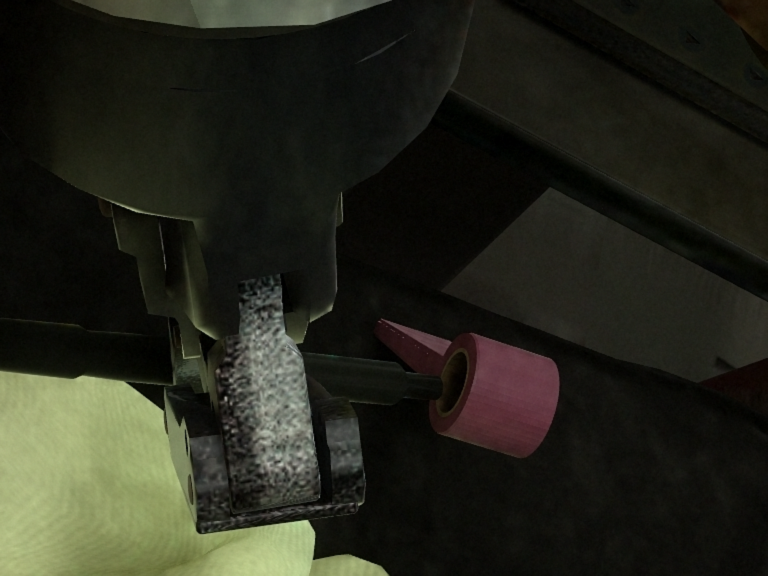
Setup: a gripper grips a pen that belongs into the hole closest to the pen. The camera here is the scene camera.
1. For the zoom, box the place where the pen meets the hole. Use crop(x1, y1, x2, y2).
crop(330, 280, 510, 460)
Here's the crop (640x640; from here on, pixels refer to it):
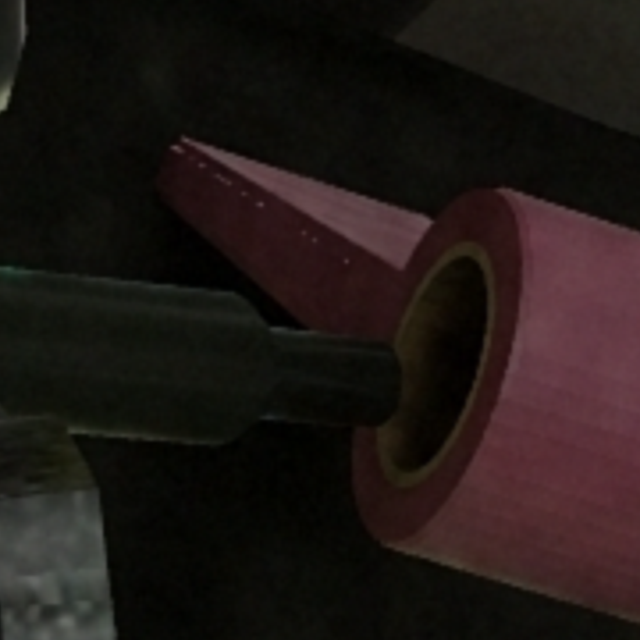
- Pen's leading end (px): x=373, y=383
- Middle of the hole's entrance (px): x=435, y=364
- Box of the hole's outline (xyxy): [384, 255, 487, 472]
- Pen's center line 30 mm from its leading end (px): x=11, y=347
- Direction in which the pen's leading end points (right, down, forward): [0.78, 0.11, 0.61]
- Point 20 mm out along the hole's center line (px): x=161, y=278
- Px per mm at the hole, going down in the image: 15.2
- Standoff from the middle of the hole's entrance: 3 mm
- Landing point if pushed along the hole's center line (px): x=407, y=394
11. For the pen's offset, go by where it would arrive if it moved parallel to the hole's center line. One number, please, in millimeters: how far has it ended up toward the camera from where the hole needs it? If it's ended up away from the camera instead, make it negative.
-3 mm
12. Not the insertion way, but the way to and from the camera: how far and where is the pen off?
3 mm too far from the camera
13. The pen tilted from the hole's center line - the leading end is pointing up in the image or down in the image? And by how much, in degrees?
Up, 9°
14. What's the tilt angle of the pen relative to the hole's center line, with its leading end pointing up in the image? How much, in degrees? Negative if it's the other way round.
9
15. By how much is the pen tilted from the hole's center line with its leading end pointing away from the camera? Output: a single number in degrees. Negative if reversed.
19
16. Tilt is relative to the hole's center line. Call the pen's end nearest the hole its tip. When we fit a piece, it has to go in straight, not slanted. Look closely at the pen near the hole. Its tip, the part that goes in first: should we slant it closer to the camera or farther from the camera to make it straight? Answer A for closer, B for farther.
A
